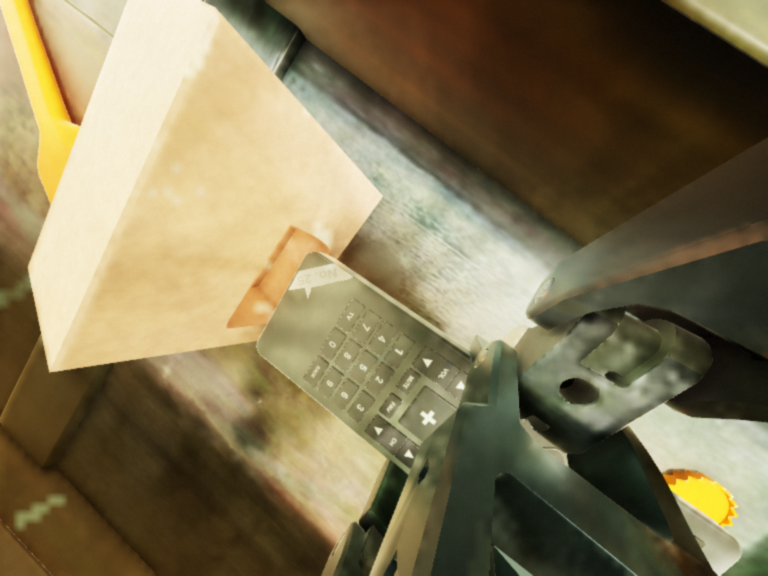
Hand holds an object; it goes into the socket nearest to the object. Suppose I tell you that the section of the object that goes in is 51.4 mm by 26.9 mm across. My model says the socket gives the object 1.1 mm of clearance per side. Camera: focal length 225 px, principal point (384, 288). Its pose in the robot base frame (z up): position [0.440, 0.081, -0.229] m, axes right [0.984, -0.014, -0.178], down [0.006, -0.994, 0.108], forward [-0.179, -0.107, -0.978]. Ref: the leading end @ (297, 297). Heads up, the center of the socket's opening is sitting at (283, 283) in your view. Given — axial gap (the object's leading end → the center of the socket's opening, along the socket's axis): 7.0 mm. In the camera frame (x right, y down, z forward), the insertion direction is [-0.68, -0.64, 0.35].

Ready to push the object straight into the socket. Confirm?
No. Tilt the object's tail end 12.3 degrees left and 7.6 degrees towards the camera, pivoting on its leading end. Move the object 0.08 cm left and 0.51 cm towards the camera. Then push it straight in.
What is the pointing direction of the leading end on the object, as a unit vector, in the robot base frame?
[-0.84, 0.54, -0.07]
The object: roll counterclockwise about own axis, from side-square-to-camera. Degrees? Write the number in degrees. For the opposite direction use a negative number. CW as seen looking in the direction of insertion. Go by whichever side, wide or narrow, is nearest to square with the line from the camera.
23.7
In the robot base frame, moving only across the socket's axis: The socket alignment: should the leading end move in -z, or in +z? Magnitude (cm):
+z, 0.46 cm
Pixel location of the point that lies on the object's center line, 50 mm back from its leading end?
(385, 362)
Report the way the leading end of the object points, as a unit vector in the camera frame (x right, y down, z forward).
[-0.82, -0.55, 0.16]
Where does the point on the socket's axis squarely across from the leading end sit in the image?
(292, 293)
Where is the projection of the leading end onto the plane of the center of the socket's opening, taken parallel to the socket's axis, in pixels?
(289, 287)
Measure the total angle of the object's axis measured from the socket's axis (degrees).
14.4 degrees
